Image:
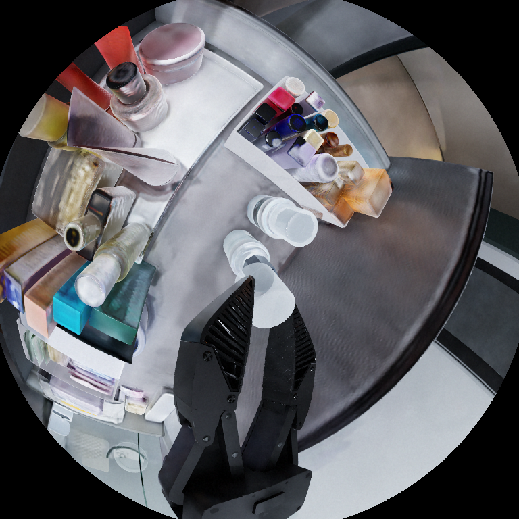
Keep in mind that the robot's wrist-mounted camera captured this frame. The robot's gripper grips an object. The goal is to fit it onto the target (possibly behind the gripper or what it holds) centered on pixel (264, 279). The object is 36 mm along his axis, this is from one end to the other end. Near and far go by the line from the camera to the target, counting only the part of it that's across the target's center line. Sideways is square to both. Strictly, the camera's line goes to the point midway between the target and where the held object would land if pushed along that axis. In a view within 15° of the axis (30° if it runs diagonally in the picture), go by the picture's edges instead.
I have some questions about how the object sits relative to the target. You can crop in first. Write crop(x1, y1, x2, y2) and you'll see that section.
crop(180, 220, 290, 330)
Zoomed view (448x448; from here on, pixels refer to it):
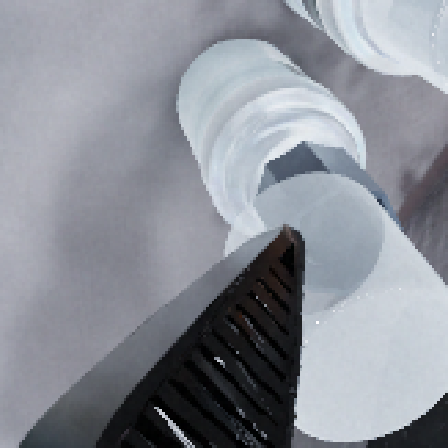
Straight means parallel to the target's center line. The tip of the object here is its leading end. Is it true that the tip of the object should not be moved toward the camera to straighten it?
Yes
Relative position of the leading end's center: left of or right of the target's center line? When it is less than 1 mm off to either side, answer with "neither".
Left
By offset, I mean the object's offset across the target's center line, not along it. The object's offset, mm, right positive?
-6.7 mm
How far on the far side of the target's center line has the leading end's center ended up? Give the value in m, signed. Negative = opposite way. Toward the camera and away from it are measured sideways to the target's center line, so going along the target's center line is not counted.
-0.0107
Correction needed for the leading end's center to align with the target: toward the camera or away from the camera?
Away
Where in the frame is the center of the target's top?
(344, 242)
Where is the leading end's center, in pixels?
(306, 249)
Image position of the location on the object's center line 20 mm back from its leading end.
(344, 311)
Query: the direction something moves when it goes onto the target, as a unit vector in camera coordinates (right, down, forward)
[-0.33, -0.38, 0.86]
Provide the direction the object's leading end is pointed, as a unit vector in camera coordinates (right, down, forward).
[-0.33, -0.43, 0.84]
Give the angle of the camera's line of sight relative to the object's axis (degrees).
37
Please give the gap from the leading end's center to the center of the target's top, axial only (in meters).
0.0095
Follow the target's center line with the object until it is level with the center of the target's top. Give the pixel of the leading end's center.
(291, 225)
